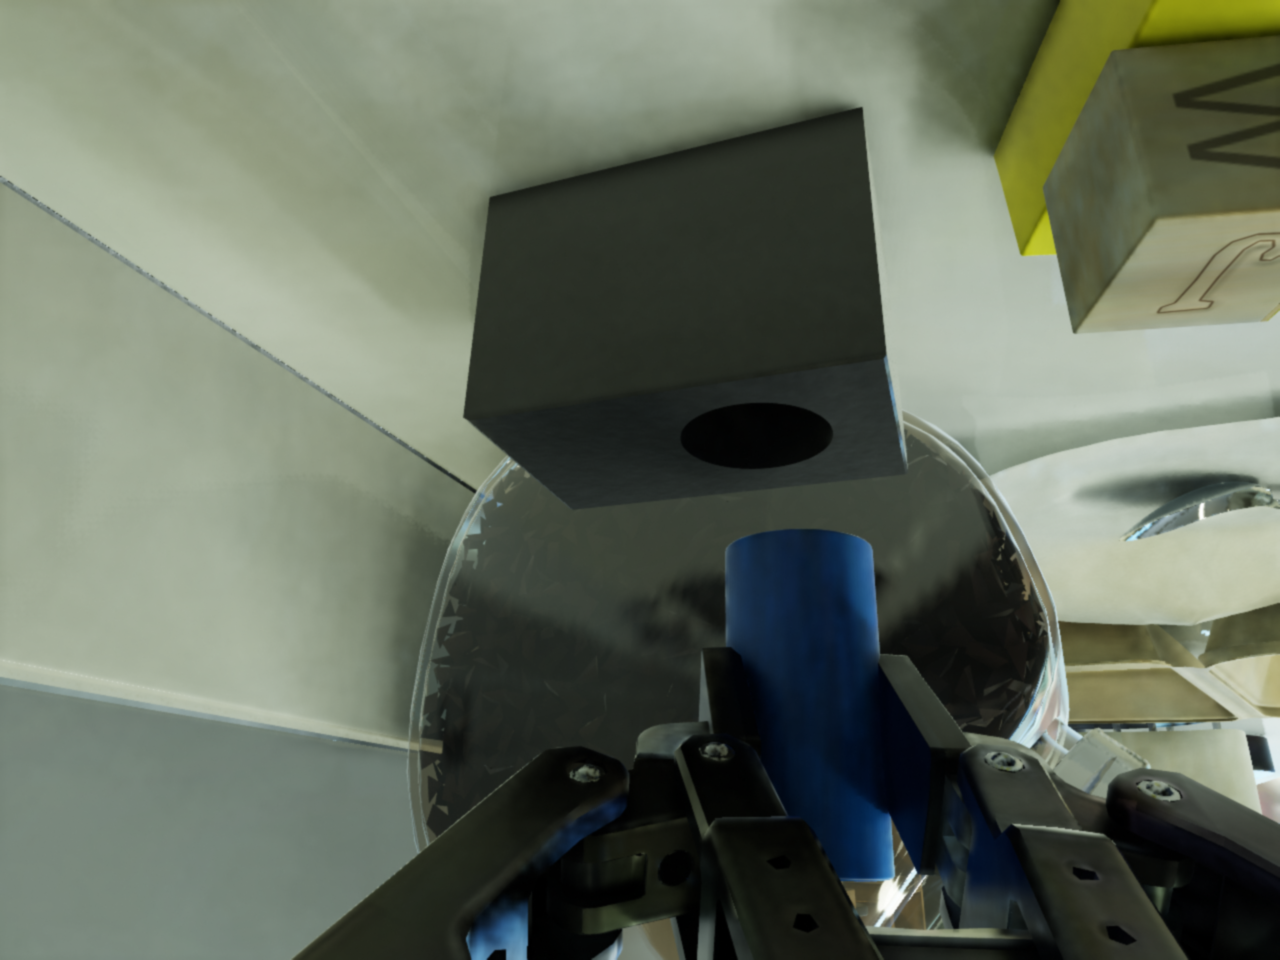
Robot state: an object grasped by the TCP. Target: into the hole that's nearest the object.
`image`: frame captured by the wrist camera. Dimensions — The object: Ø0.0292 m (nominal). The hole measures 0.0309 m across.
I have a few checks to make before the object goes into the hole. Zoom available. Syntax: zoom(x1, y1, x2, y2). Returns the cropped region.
zoom(500, 260, 1170, 930)
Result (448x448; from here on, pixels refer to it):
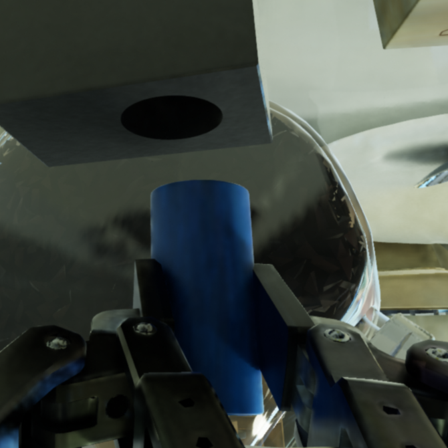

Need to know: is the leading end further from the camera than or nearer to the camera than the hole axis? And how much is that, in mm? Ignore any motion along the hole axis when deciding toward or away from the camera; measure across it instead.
8 mm further

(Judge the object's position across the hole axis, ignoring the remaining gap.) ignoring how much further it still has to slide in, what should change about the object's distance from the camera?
make it closer

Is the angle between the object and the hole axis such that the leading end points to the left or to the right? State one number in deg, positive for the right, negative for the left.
1

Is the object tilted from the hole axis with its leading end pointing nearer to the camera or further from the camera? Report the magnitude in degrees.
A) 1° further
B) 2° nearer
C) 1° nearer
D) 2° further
B

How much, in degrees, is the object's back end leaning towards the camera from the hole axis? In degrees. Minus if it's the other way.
-2

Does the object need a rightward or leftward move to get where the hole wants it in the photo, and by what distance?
Leftward, 8 mm

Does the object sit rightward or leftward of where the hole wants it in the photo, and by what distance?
Rightward, 8 mm
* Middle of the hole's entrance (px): (171, 119)
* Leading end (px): (199, 193)
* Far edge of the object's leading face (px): (198, 206)
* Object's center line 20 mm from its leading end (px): (201, 260)
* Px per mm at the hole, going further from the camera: 1.4
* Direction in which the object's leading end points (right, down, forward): [0.03, -0.93, 0.36]
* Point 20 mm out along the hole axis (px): (172, 181)
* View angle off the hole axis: 64°
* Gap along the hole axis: 22 mm
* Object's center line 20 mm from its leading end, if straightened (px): (202, 260)
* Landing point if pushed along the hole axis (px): (196, 128)
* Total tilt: 2°
